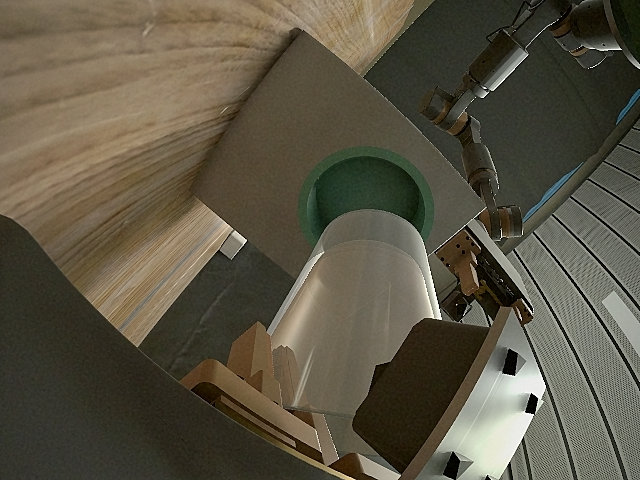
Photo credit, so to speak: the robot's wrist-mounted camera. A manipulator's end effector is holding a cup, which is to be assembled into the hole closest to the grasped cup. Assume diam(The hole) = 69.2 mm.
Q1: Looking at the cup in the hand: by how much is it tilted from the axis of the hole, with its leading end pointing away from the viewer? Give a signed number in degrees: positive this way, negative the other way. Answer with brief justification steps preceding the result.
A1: If it were straight, the cup would be seen about 29° from end-on
It's seen about 46° from end-on
Its back end leans 46 - 29 = 17° away from the viewer, so its leading end points toward the viewer
=> -17

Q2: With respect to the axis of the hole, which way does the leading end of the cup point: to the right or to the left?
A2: Right

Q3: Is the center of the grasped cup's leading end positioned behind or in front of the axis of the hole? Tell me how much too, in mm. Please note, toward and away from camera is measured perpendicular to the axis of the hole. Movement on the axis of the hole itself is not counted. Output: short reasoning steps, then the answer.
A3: Leading end at [372, 248], hole at [365, 215]
Gap along the axis ≈ 9.5 mm
Pushed straight in, it lands at [372, 240]
Its miss has a component of 24.9 px away from the viewer
Scale that way ≈ 1.53 px/mm
Offset = 24.9 / 1.53 = 16.3 mm
=> Behind, 16.3 mm

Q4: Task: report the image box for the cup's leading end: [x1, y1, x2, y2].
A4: [322, 207, 423, 280]

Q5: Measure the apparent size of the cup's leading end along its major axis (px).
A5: 102 px

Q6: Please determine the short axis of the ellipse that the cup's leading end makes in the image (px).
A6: 71 px

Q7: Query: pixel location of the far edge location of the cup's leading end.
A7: [369, 279]

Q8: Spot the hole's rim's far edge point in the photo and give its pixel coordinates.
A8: [362, 265]

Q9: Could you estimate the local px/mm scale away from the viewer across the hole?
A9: 1.6

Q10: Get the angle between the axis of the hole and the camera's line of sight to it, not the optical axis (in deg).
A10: 23 degrees

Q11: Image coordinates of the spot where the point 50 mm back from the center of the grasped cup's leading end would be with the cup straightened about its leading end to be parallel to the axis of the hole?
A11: [369, 303]

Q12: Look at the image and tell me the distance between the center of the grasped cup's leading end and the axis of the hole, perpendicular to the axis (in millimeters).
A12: 17.1 mm
